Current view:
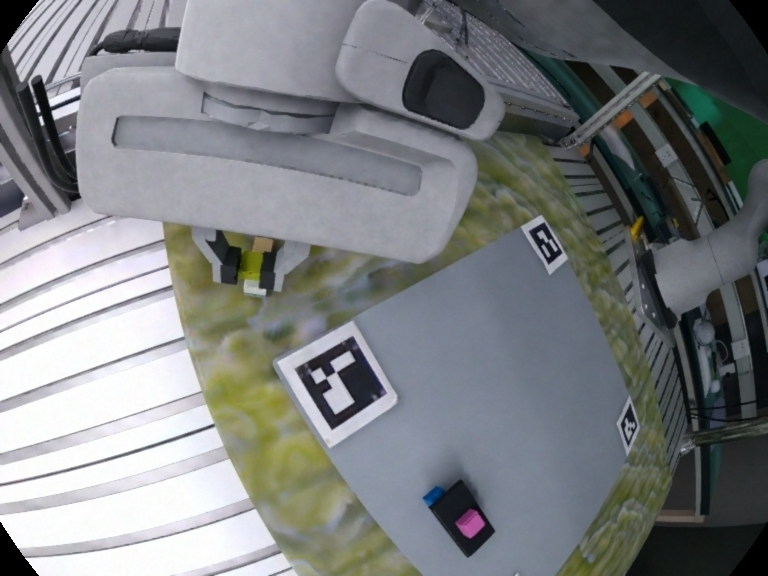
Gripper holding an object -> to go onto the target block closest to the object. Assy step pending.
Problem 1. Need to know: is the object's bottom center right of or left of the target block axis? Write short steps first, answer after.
Bottom at [251, 268], target block at [257, 272]
Gap along the axis ≈ 10.9 mm
Pushed straight on, it lands at [251, 275]
Its miss has a component of 5.5 px left
Scale that way ≈ 1.42 px/mm
Offset = 5.5 / 1.42 = 3.9 mm
=> Left
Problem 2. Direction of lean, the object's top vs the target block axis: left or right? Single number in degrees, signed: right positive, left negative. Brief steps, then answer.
Bottom at [251, 268]
10 mm back along its center line: [251, 262]
If it were straight, that would be at [251, 262]
The difference has a component of 0.1 px left
At about 1.56 px/mm, that's 0.1 / 1.56 = 0.1 mm
Its top leans asin(0.1 / 10) = 1° that way, so its bottom points right
=> -1
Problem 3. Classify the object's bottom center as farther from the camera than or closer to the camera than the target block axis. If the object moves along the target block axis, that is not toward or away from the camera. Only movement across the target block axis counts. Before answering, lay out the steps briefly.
Bottom at [251, 268], target block at [257, 272]
Gap along the axis ≈ 10.9 mm
Pushed straight on, it lands at [251, 275]
Its miss has a component of 2.9 px closer to the camera
Scale that way ≈ 1.35 px/mm
Offset = 2.9 / 1.35 = 2.1 mm
=> Closer
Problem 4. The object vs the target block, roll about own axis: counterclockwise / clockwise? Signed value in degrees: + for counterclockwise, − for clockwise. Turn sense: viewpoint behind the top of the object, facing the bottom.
+2
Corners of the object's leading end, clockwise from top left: [242, 256], [264, 259], [261, 281], [238, 278]
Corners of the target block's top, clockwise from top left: [250, 256], [269, 259], [264, 288], [245, 285]
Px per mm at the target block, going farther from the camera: 1.3
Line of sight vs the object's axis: 24°
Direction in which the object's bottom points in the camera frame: [-0.37, 0.35, 0.86]
